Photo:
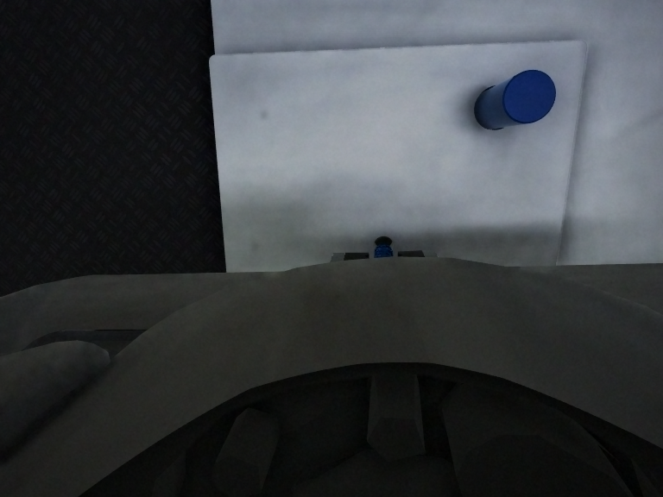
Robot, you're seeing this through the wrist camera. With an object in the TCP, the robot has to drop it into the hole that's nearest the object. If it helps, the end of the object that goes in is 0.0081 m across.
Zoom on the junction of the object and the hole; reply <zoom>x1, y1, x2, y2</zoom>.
<zoom>340, 210, 440, 310</zoom>
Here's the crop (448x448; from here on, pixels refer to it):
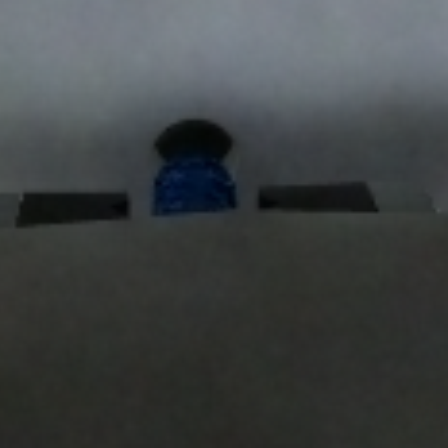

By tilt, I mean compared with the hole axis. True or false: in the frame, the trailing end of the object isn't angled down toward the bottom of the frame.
False

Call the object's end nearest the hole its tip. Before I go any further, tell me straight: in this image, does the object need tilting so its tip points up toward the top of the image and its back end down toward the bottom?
No

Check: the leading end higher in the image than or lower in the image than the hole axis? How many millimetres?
lower, 1.9 mm

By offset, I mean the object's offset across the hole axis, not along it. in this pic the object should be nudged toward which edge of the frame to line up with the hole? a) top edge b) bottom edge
a

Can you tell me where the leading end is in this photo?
[194, 190]

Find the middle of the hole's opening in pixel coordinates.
[194, 163]

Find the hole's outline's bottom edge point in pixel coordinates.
[193, 205]

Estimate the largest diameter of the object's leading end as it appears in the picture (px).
83 px

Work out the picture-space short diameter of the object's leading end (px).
73 px

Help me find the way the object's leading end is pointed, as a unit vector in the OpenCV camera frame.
[0.11, -0.43, 0.90]

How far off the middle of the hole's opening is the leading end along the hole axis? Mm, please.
Unclear from nearly end-on: about 0 to 14 mm. A look from the side would help.

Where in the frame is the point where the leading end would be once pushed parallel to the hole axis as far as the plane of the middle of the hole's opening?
[194, 180]

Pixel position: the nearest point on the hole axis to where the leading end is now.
[194, 172]
